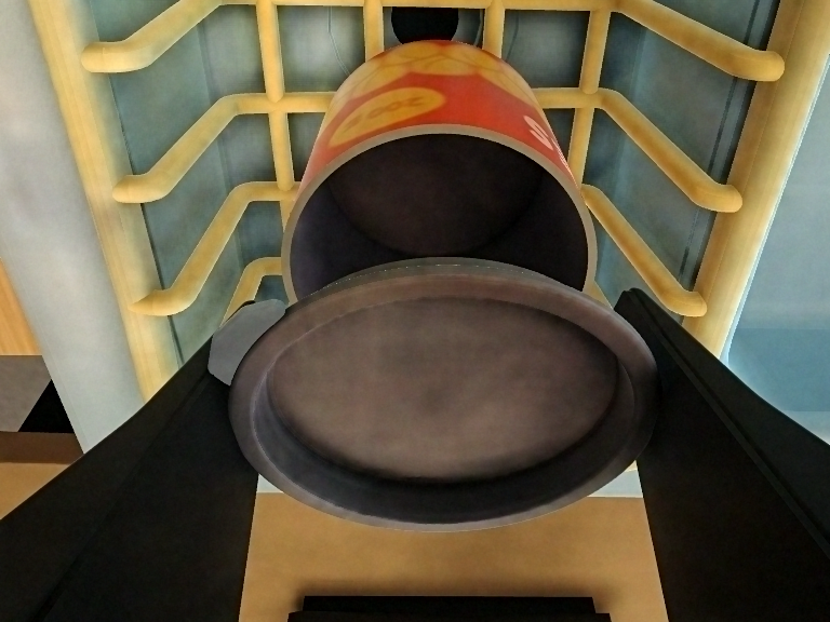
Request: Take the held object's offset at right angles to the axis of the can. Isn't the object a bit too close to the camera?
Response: No
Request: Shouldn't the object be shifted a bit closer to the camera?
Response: Yes
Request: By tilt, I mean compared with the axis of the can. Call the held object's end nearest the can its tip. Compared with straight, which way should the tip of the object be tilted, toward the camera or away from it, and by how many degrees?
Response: Away from the camera, 8°
